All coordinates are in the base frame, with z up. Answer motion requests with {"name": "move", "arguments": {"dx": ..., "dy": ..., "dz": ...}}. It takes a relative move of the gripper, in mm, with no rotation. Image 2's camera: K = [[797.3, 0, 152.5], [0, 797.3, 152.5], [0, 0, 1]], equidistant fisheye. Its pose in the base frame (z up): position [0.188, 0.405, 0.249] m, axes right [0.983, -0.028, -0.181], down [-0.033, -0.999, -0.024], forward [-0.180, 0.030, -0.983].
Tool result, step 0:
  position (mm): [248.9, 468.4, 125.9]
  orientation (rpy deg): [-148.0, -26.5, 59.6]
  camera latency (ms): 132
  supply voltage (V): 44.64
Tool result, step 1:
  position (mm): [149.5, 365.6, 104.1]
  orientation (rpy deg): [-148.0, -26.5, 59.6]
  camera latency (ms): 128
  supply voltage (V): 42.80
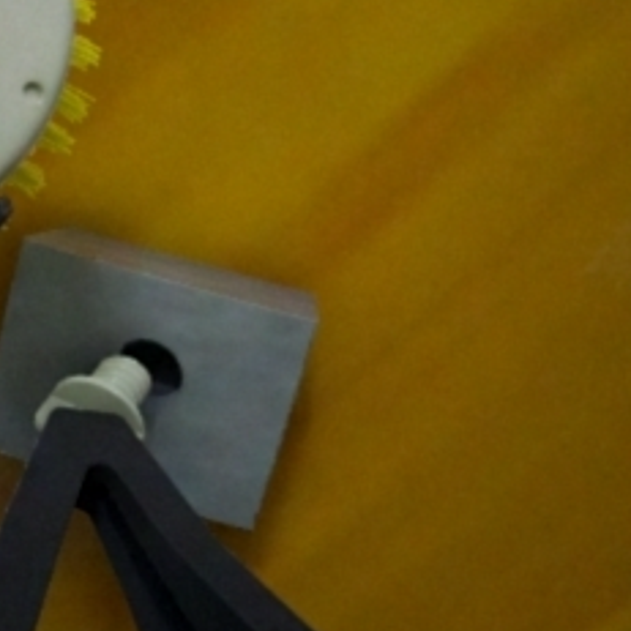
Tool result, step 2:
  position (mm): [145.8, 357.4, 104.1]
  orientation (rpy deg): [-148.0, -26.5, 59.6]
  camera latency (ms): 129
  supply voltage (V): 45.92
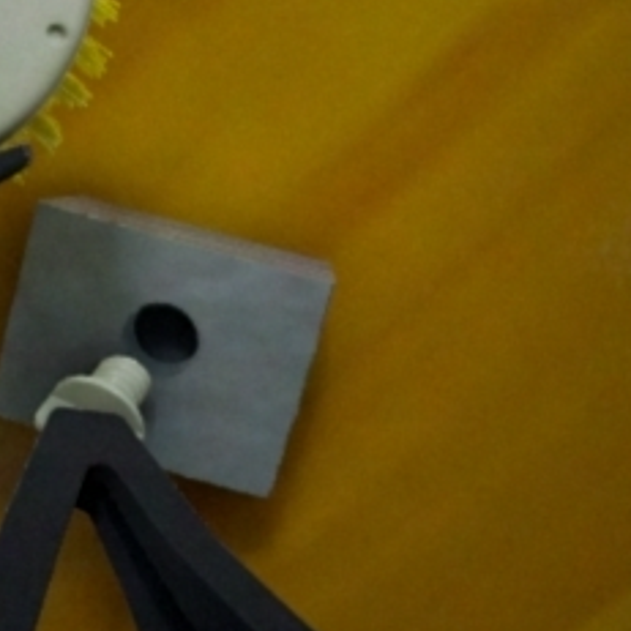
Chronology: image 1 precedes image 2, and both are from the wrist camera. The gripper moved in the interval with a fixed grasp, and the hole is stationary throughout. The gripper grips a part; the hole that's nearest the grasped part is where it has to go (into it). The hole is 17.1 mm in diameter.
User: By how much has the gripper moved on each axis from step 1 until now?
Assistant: [-3.7, -8.2, 0.0]
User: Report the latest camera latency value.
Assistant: 129 ms
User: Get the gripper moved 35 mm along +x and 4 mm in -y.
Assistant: {"name": "move", "arguments": {"dx": 35.0, "dy": -4.0, "dz": 0.0}}
